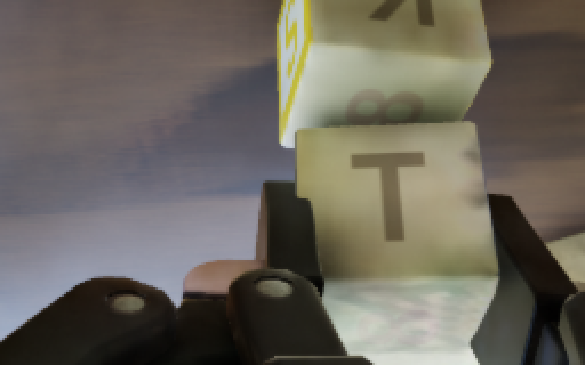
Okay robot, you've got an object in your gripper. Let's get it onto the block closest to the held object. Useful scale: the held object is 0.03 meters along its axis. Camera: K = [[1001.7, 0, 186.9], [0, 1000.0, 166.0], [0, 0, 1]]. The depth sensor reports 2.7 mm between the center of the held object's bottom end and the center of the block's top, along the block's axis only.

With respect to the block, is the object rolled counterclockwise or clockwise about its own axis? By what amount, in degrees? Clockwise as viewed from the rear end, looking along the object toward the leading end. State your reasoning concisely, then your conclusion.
Across its leading end, its midline runs from (296, 179) to (467, 175)
Matched to the block, that would run from (298, 168) to (463, 186)
So it's rolled about 13° counterclockwise
=> 13° counterclockwise
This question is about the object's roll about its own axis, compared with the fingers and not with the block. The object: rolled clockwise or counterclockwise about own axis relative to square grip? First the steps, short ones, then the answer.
Across its leading end, its midline runs from (296, 179) to (467, 175)
Square in the fingers, that would run from (297, 171) to (465, 183)
So it's rolled about 9° counterclockwise
=> counterclockwise
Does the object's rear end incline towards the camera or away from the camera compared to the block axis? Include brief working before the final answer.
If it were straight, the object would be seen about 56° from end-on
It's seen about 52° from end-on
Its rear end leans 56 - 52 = 4° towards the camera, so its leading end points away from the camera
=> towards
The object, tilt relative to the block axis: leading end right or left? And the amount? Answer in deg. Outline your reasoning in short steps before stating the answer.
Leading end at (381, 177)
30 mm back along its center line: (393, 325)
If it were straight, that would be at (392, 331)
The difference has a component of 1.6 px right
At about 6.36 px/mm, that's 1.6 / 6.36 = 0.3 mm
Its rear end leans asin(0.3 / 30) = 1° that way, so its leading end points left
=> 1° left
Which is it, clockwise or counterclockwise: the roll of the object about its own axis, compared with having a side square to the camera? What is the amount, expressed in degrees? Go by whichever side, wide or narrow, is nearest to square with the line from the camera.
5° clockwise
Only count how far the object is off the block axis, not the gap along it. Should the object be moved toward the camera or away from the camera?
toward the camera
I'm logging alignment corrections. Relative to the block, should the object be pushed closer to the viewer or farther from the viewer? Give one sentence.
It should be pushed closer to the viewer.
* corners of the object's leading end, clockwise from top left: (293, 124), (476, 118), (459, 224), (299, 227)
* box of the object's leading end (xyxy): [293, 118, 476, 227]
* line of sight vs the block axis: 52°
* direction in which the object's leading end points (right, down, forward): [0.05, -0.78, 0.62]
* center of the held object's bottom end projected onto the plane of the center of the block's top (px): (380, 164)
